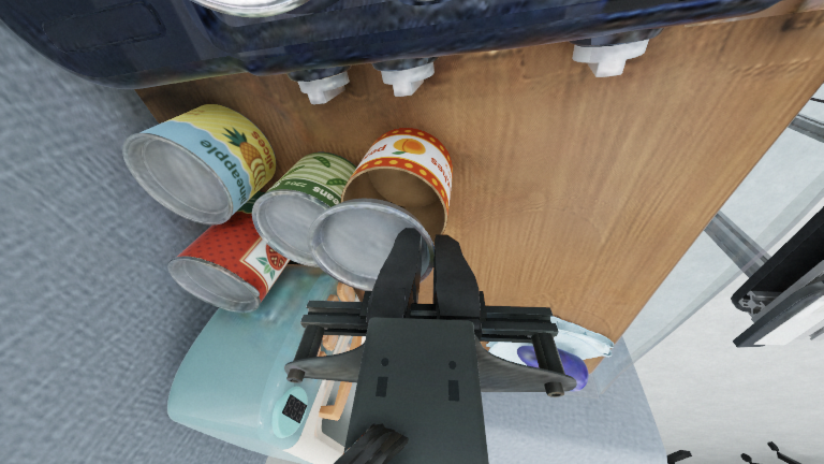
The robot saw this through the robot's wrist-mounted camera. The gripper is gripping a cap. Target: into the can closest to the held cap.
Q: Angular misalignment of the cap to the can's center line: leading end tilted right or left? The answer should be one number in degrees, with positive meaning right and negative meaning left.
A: -5

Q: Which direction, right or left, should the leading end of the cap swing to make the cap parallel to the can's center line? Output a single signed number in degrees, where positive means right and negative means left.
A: 5

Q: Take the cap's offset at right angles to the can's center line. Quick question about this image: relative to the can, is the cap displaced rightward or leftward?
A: It's displaced leftward.

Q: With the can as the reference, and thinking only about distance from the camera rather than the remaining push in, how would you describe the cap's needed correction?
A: Closer to the camera

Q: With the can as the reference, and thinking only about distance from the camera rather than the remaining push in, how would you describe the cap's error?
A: Further from the camera than the target

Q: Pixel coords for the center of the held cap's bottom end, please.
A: (374, 243)

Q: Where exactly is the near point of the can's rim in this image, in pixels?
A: (409, 172)

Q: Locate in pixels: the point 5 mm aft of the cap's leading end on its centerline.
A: (372, 249)

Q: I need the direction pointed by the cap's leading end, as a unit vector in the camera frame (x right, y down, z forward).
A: [0.09, -0.68, 0.73]

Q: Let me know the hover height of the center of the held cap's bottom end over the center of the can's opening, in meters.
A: 0.0242

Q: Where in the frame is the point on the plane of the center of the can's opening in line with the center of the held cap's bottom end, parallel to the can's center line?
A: (385, 215)

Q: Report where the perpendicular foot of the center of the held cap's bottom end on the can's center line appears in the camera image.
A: (383, 242)

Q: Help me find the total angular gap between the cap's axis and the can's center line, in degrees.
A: 5
